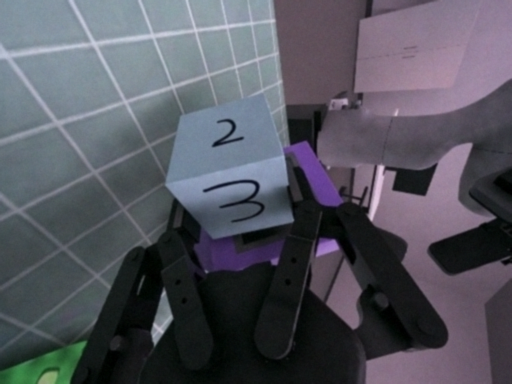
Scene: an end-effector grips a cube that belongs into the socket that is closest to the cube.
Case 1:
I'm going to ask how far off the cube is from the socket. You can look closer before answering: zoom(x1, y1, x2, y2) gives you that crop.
zoom(160, 120, 400, 360)
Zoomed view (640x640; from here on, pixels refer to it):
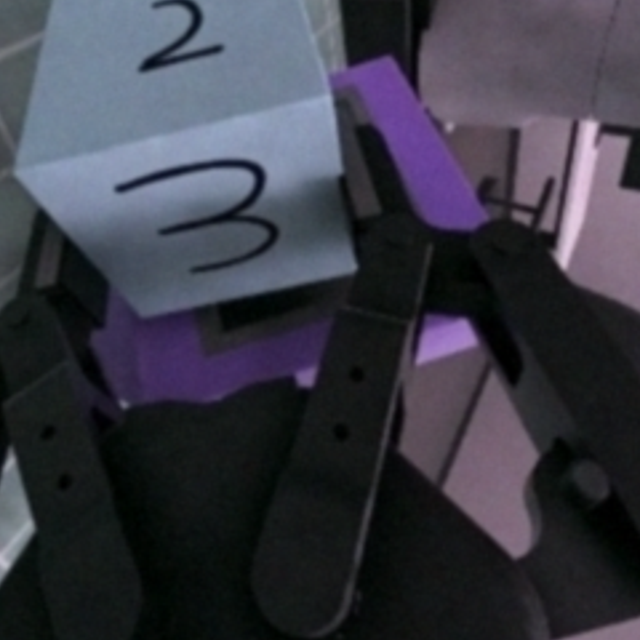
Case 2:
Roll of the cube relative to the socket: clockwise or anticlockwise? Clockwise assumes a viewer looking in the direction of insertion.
Clockwise
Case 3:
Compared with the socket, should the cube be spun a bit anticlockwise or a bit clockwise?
anticlockwise
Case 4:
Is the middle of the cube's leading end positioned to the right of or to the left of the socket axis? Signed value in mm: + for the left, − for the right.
+17
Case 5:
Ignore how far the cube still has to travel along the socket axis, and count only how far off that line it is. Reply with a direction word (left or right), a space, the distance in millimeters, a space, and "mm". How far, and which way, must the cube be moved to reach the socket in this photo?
right 17 mm
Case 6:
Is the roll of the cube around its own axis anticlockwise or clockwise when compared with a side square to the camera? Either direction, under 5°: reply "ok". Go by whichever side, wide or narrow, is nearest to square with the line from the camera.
Clockwise
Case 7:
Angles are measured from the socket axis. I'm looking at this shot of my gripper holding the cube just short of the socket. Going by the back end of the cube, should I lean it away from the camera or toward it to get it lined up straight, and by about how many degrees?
Toward the camera, 5.8°
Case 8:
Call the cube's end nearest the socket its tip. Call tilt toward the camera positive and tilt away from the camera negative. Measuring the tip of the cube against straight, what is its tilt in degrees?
+5.8°
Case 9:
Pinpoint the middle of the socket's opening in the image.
(288,203)
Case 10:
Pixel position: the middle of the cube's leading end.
(235,202)
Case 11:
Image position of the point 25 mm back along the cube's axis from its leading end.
(215,153)
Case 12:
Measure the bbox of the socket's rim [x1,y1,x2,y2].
[175, 97, 430, 335]
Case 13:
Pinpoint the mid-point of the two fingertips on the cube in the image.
(209,167)
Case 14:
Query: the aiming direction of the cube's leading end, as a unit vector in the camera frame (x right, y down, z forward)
[0.21, 0.60, 0.77]
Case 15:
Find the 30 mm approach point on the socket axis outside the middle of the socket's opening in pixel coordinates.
(274,151)
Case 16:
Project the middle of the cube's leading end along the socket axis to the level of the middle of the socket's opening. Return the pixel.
(239,212)
